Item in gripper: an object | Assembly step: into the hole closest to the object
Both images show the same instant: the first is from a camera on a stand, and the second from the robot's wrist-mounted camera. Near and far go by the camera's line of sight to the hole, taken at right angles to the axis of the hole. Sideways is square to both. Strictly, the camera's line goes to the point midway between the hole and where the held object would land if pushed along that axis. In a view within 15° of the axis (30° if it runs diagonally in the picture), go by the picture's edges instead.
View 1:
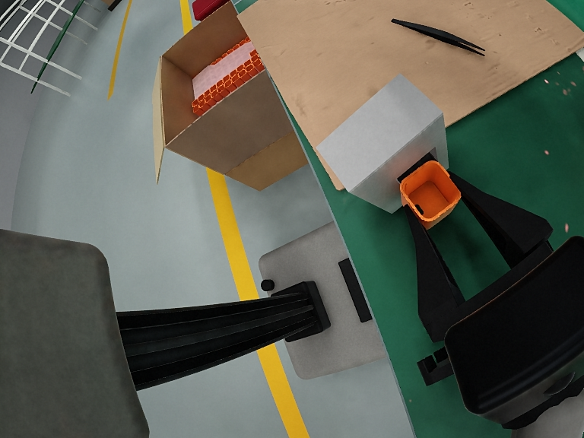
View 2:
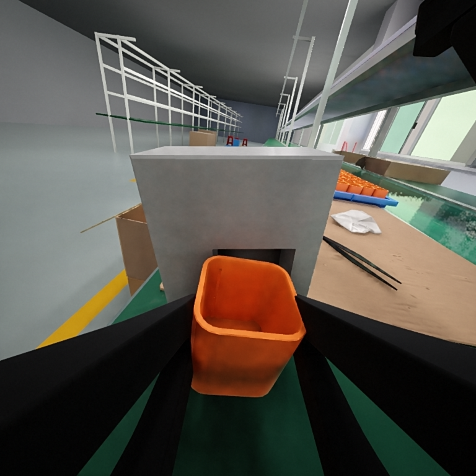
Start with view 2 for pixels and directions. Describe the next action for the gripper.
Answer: Turn the object 10.7 degrees anticlockwise, as seen from its back end. Move the object 6.4 mm to the right and 1.4 mm toward the viewer. Then push it straight in.

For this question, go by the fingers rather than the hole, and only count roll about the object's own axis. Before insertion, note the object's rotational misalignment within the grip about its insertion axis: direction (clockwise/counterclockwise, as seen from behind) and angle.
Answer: Clockwise, 10.8°

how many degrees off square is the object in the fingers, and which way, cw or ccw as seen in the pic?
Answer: 10.8° cw
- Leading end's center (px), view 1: (414, 179)
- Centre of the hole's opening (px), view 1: (419, 170)
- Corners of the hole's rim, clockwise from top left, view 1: (395, 179), (435, 146), (438, 162), (405, 190)
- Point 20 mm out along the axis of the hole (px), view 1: (437, 193)
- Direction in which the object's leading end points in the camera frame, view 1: [-0.47, -0.79, 0.39]
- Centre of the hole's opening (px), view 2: (252, 283)
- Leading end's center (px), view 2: (238, 290)
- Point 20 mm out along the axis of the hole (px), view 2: (257, 323)
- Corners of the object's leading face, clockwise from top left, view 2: (213, 253), (278, 263), (257, 319), (203, 314)
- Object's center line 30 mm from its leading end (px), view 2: (240, 365)
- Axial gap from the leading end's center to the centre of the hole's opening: 2.3 mm
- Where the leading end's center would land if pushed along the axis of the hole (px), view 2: (237, 286)
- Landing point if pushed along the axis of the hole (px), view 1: (412, 176)
